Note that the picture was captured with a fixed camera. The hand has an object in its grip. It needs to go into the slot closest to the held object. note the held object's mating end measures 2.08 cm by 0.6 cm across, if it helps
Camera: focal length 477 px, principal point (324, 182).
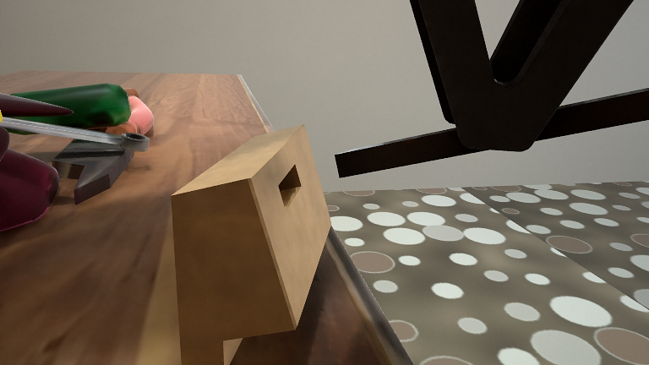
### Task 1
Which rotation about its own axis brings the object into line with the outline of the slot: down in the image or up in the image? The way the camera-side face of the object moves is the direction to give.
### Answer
Down
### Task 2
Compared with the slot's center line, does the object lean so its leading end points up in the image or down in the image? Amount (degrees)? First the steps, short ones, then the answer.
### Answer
Leading end at (346, 162)
50 mm back along its center line: (545, 123)
If it were straight, that would be at (540, 119)
The difference has a component of 4.8 px down in the image
At about 4.11 px/mm, that's 4.8 / 4.11 = 1.2 mm
Its back end leans asin(1.2 / 50) = 1° that way, so its leading end points up in the image
Answer: Up, 1°
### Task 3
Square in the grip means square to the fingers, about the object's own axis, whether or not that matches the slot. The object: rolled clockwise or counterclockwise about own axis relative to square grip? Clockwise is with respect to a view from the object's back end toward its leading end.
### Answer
Clockwise
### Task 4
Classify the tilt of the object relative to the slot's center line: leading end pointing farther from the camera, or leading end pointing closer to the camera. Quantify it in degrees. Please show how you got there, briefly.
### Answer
If it were straight, the object would be seen about 81° from end-on
It's seen about 76° from end-on
Its back end leans 81 - 76 = 5° closer to the camera, so its leading end points farther from the camera
Answer: Farther, 5°
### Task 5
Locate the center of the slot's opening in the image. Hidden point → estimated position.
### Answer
(290, 186)
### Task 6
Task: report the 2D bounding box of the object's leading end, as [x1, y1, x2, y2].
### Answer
[334, 149, 356, 178]
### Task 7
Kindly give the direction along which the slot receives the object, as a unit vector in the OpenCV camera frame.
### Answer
[-0.96, 0.21, 0.20]
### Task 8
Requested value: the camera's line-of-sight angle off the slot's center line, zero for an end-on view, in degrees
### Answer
74°
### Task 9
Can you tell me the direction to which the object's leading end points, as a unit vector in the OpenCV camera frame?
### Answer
[-0.94, 0.18, 0.30]
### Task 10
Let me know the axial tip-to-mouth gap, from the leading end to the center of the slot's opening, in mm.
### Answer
16.9 mm
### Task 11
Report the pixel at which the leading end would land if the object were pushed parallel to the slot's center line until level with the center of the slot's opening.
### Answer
(287, 175)
